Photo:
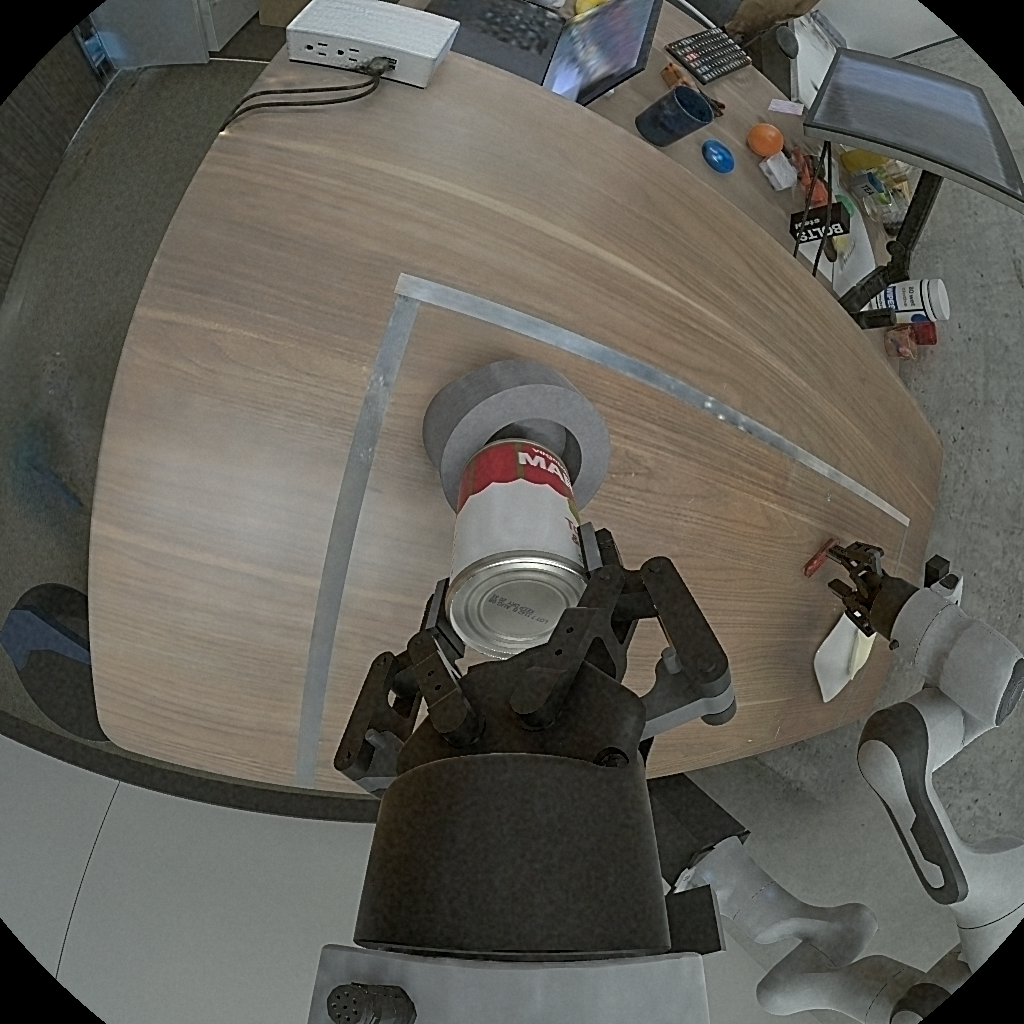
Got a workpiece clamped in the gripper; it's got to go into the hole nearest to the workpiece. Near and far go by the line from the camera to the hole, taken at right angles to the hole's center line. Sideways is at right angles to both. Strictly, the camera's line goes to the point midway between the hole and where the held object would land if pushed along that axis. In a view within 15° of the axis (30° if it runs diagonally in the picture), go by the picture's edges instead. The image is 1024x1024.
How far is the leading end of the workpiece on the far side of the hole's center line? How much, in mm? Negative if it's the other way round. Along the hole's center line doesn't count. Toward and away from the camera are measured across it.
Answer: 2.0

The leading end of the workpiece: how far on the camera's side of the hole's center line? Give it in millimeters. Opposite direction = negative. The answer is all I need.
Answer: -2.0

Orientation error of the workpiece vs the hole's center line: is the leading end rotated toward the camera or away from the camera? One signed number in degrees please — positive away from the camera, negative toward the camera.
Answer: 6

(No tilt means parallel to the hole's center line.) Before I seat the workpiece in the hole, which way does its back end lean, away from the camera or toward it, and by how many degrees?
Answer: Toward the camera, by 6 degrees.

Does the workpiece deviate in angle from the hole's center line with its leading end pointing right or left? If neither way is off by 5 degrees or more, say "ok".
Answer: Right

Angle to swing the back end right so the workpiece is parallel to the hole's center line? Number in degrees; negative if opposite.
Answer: 10
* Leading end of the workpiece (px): [514, 487]
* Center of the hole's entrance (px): [529, 468]
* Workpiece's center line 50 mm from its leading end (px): [518, 539]
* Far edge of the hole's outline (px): [547, 506]
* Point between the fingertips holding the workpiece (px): [520, 567]
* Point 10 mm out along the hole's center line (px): [534, 476]
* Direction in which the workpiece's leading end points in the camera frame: [-0.03, -0.58, 0.81]
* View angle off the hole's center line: 35 degrees
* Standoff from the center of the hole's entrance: 7.8 mm
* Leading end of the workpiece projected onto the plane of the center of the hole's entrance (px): [511, 480]
